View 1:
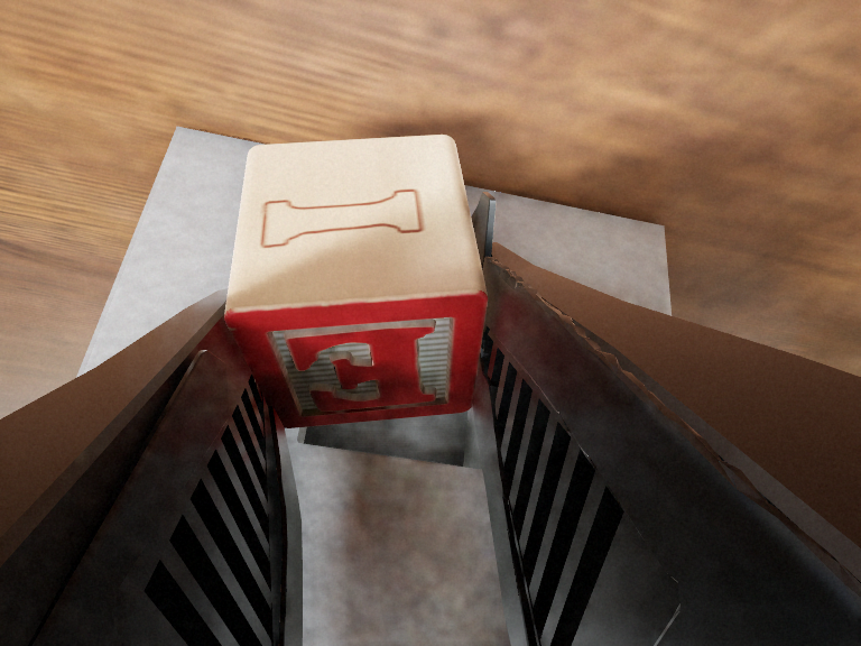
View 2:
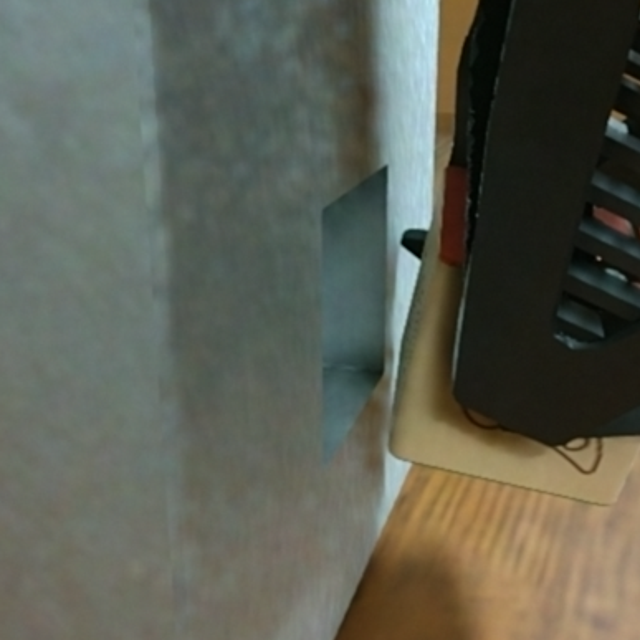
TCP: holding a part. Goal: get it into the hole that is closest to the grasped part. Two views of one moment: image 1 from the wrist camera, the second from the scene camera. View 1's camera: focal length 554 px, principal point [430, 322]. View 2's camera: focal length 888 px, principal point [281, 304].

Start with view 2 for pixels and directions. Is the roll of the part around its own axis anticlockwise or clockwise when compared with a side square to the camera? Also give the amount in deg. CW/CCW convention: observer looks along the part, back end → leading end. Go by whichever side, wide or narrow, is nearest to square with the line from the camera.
Anticlockwise, 30°

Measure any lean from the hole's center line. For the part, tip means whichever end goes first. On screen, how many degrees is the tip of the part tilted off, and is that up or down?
7°, up

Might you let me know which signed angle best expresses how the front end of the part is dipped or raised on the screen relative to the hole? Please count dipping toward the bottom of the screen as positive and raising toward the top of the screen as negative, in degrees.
-7°

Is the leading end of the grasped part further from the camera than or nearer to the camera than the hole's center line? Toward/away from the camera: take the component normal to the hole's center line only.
Further

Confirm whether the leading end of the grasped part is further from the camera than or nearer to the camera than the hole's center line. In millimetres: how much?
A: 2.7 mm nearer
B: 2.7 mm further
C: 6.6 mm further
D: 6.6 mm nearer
C

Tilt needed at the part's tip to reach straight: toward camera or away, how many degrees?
Away, 14°

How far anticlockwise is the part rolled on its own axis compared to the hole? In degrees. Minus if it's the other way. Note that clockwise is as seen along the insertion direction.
11

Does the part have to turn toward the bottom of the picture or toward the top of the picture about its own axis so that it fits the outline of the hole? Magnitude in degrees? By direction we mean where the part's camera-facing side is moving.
Up, 11°

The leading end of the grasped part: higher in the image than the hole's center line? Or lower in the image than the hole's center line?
Higher
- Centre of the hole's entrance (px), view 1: [404, 367]
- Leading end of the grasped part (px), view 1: [372, 342]
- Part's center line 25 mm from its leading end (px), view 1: [357, 236]
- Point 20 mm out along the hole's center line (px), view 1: [421, 323]
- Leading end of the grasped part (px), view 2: [416, 304]
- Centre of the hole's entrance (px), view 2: [358, 305]
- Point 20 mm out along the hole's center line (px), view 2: [516, 319]
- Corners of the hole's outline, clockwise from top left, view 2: [321, 209], [388, 163], [384, 373], [323, 472]
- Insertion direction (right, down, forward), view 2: [-0.94, -0.09, 0.32]
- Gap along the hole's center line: 6.3 mm
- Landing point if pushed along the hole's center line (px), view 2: [370, 300]
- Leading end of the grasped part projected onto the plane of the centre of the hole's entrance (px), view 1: [369, 354]
